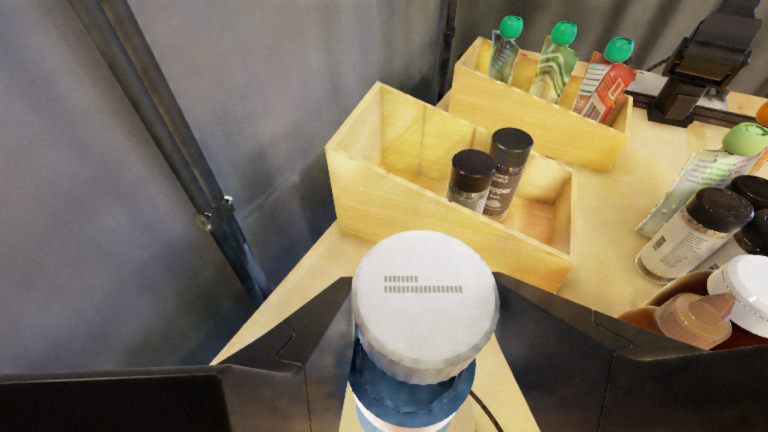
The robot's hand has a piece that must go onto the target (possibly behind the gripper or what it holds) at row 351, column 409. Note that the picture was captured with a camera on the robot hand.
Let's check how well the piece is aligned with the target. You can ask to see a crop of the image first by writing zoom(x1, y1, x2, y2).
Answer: zoom(260, 172, 520, 432)
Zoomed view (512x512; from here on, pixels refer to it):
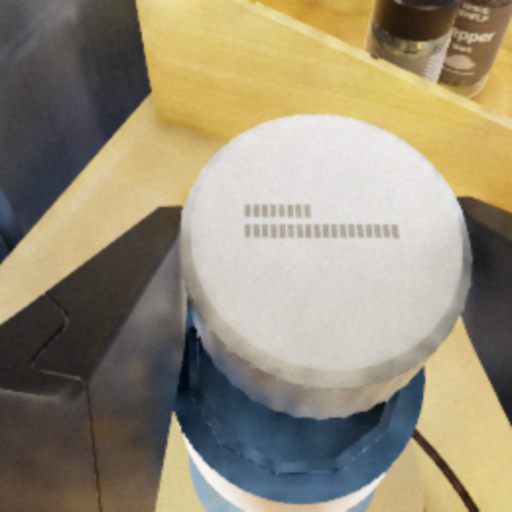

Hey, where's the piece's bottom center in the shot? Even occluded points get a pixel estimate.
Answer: (312, 285)

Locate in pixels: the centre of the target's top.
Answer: (294, 352)

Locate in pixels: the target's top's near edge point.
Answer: (277, 473)

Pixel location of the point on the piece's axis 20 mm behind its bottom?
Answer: (324, 234)

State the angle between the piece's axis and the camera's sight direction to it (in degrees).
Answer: 20.8 degrees

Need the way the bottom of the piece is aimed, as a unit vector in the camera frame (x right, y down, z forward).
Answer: [0.00, 0.60, 0.80]

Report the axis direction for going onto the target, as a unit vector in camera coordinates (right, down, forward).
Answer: [0.01, 0.66, 0.75]

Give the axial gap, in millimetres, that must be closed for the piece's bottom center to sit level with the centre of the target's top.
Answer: 4.6 mm

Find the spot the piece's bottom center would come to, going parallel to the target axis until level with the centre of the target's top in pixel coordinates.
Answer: (310, 297)

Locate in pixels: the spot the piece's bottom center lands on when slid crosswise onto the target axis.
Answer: (296, 341)

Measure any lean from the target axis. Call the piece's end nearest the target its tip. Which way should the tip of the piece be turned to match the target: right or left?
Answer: Right

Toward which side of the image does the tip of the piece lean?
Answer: Left

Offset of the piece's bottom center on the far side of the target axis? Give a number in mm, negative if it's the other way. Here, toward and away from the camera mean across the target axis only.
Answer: 9.8

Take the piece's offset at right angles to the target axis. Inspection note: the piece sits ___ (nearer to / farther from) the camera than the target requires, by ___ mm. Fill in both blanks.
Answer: Farther from, 9.8 mm

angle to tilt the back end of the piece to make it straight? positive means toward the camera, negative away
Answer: -4.6°
